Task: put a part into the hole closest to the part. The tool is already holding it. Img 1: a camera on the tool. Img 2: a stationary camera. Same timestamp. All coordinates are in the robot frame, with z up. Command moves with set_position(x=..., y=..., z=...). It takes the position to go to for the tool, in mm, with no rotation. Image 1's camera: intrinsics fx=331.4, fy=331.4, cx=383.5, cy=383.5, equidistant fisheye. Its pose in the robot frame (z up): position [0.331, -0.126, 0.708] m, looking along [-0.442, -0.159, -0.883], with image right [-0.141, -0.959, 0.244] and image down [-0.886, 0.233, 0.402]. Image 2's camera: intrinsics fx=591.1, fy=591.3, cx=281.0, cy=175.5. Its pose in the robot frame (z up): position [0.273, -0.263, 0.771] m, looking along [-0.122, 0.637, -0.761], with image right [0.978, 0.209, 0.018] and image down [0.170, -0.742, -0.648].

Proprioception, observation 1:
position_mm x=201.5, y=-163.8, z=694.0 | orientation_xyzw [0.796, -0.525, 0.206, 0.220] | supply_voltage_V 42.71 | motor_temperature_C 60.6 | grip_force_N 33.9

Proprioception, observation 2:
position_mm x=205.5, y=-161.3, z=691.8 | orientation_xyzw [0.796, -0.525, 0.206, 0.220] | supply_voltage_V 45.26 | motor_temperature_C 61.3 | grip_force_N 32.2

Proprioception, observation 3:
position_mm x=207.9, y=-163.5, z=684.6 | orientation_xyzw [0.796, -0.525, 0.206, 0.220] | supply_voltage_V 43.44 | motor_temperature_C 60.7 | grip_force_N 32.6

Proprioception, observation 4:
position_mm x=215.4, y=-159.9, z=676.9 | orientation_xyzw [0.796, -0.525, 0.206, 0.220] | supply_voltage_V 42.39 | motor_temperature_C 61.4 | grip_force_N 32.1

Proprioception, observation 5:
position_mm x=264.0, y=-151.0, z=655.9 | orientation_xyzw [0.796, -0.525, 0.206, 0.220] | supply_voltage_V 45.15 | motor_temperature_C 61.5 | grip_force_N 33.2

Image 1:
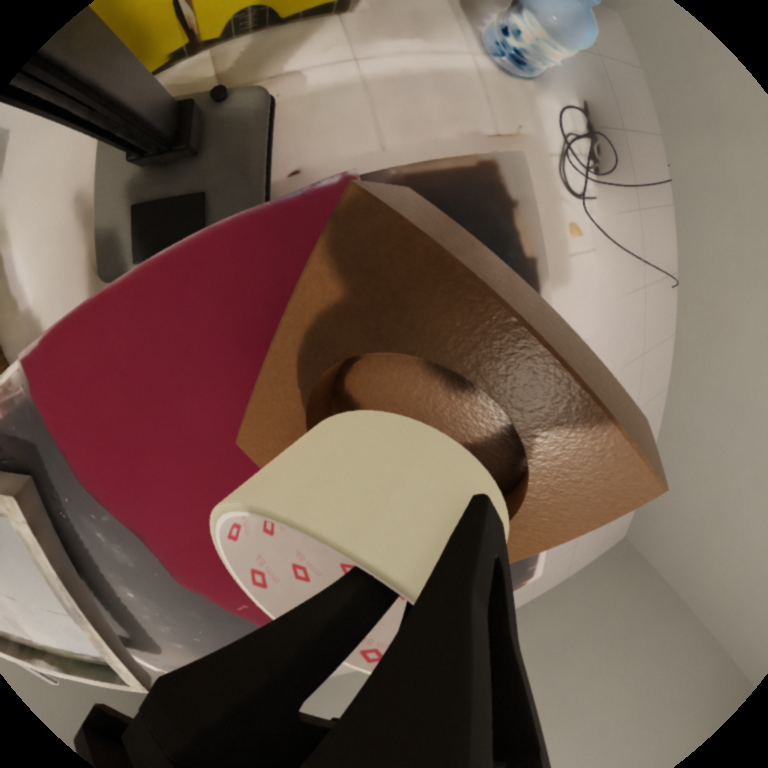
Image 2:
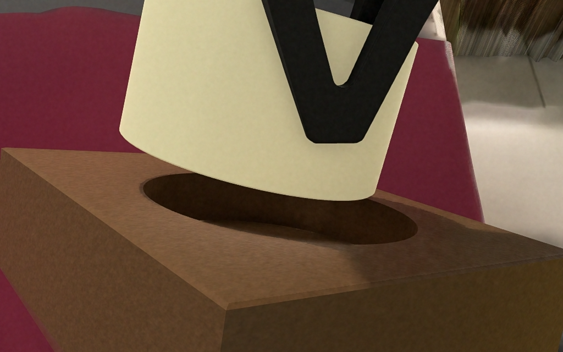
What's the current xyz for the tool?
x=264.0, y=-151.0, z=655.9
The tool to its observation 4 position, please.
set_position(x=215.4, y=-159.9, z=676.9)
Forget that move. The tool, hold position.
set_position(x=264.0, y=-151.0, z=655.9)
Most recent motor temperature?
61.5 C
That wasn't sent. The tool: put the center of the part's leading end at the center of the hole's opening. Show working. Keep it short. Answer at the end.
Now at x=264.0, y=-151.0, z=655.9
Move by x=12.8, y=-9.2, z=-9.4
x: 264.0 + 12.8 = 276.8
y: -151.0 - 9.2 = -160.2
z: 655.9 - 9.4 = 646.5
Answer: set_position(x=276.8, y=-160.2, z=646.5)
